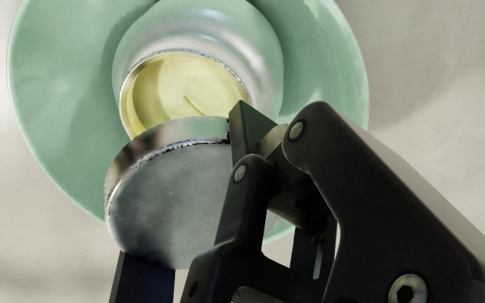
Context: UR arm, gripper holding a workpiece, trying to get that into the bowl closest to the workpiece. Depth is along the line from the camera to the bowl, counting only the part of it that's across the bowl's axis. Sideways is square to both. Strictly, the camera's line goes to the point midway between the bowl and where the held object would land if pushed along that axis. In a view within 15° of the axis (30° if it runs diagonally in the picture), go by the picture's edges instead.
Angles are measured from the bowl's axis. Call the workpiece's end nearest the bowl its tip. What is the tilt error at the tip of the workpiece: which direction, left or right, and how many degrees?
Left, 21°
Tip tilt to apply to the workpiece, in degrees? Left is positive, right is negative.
-21°
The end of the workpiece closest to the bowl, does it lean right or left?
It leans left.
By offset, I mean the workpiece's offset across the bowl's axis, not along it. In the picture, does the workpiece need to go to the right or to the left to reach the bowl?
It needs to go to the left.
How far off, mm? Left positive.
-14 mm
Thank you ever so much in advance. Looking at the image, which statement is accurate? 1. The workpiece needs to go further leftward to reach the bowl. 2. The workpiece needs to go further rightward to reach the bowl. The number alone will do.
1
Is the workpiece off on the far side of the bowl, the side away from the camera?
Yes
